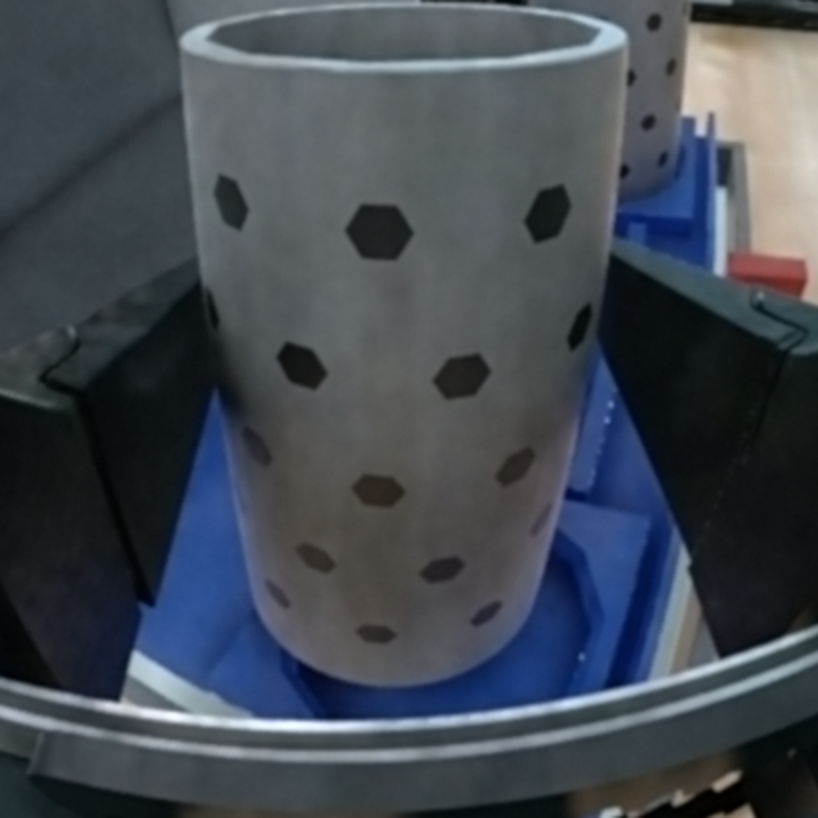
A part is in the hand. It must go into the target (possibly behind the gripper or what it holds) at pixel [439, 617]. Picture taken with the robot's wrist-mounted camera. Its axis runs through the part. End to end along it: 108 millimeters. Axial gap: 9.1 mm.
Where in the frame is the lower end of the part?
(394, 568)
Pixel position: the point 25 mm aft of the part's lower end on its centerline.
(398, 490)
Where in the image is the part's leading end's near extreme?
(418, 685)
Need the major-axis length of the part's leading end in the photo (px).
286
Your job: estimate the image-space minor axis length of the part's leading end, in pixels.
212
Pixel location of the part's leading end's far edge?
(376, 474)
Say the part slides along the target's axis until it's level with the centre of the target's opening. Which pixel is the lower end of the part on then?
(398, 583)
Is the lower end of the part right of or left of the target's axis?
left
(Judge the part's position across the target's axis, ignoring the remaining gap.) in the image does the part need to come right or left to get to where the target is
right
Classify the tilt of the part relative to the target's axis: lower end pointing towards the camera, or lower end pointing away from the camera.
towards
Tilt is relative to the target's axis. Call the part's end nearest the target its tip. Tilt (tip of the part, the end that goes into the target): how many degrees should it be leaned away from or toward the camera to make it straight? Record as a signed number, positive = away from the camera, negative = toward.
12°
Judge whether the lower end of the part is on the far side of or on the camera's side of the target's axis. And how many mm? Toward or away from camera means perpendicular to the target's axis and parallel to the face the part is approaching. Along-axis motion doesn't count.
10.1 mm to the far side
